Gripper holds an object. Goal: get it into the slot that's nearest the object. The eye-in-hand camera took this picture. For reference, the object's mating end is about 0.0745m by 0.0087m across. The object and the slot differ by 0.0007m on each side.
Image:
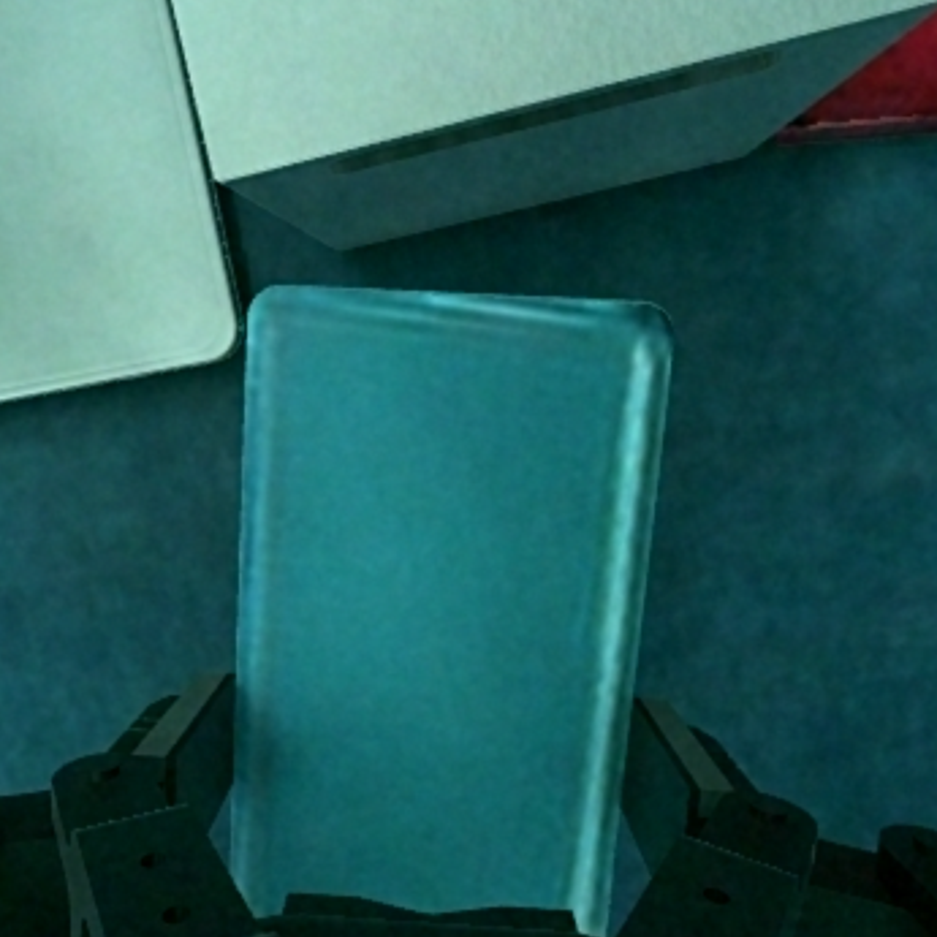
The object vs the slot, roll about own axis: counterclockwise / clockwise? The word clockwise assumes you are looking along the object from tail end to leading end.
Clockwise
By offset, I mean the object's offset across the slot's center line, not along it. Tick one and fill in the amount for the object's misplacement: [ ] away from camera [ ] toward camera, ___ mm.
Toward camera, 4.0 mm
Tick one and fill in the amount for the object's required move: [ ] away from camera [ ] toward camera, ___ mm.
Away from camera, 4.0 mm
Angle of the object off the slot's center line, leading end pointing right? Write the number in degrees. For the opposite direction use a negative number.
13
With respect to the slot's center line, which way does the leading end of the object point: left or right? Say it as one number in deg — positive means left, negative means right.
-13
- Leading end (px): (456, 290)
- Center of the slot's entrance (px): (547, 115)
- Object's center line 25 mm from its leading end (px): (451, 435)
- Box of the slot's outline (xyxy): [329, 49, 785, 174]
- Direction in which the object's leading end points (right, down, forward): [0.03, -0.99, -0.17]
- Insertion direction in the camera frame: [-0.20, -0.97, -0.15]
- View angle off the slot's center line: 76°
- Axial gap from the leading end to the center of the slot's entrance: 24.9 mm
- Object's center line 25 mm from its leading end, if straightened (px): (484, 432)
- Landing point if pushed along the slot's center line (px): (427, 139)
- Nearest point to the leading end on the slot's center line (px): (573, 265)
